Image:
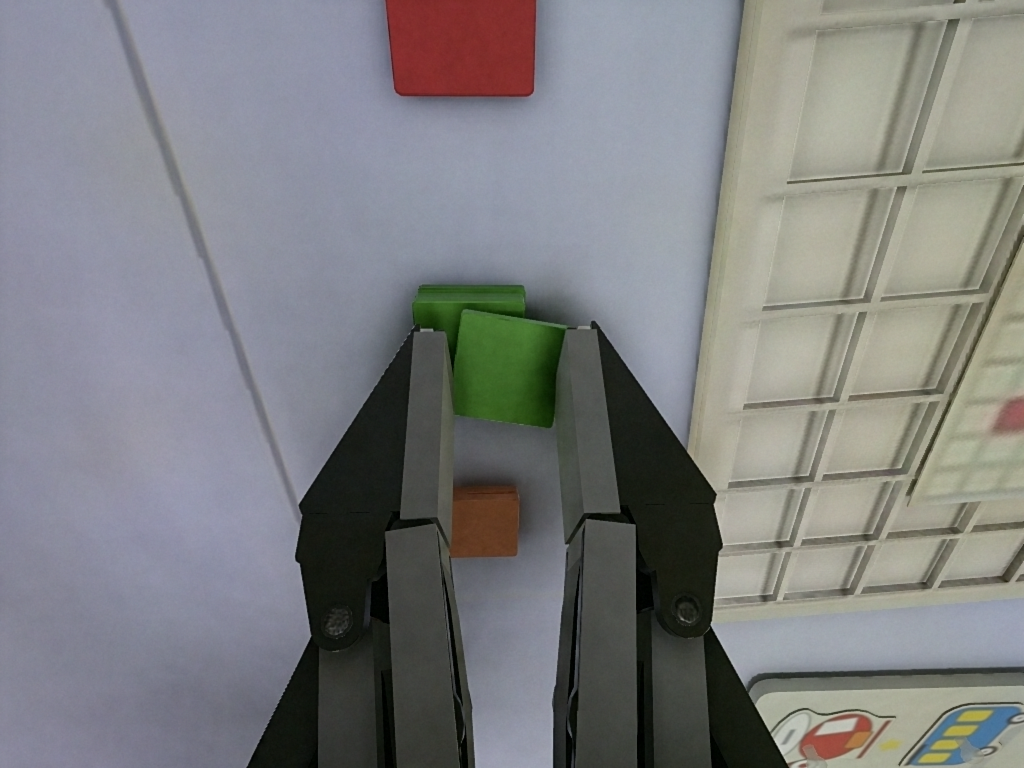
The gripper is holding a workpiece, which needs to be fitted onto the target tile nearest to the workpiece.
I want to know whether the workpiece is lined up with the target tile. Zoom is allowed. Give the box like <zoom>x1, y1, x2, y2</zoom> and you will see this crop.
<zoom>290, 180, 660, 550</zoom>
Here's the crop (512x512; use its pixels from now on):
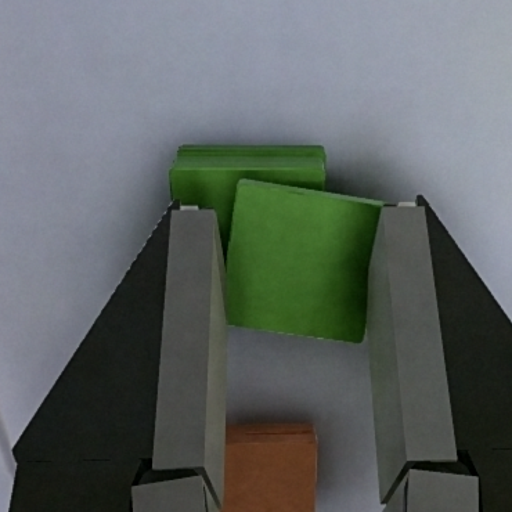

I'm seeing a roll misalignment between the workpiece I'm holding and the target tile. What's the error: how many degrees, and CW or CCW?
9° CW

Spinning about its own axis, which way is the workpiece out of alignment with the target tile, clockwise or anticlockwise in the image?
It's out clockwise.

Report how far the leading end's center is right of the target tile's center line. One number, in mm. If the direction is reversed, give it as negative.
9.2

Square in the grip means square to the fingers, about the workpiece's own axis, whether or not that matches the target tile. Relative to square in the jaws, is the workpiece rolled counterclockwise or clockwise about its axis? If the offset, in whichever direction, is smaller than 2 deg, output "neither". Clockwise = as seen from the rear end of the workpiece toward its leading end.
clockwise

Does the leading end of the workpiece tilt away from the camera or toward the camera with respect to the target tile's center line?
away

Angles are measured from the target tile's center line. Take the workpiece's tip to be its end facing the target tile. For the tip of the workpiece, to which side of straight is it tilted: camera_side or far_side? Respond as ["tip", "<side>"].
["tip", "far_side"]

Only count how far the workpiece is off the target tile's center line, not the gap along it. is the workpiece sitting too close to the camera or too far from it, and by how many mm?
too far from the camera, 2.2 mm
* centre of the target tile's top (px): [248, 237]
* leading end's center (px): [302, 261]
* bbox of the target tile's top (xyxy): [167, 167, 325, 300]
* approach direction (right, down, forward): [-0.04, -0.52, 0.85]
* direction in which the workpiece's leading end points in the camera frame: [-0.04, -0.43, 0.90]
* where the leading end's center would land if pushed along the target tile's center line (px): [301, 248]
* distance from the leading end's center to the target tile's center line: 9.5 mm
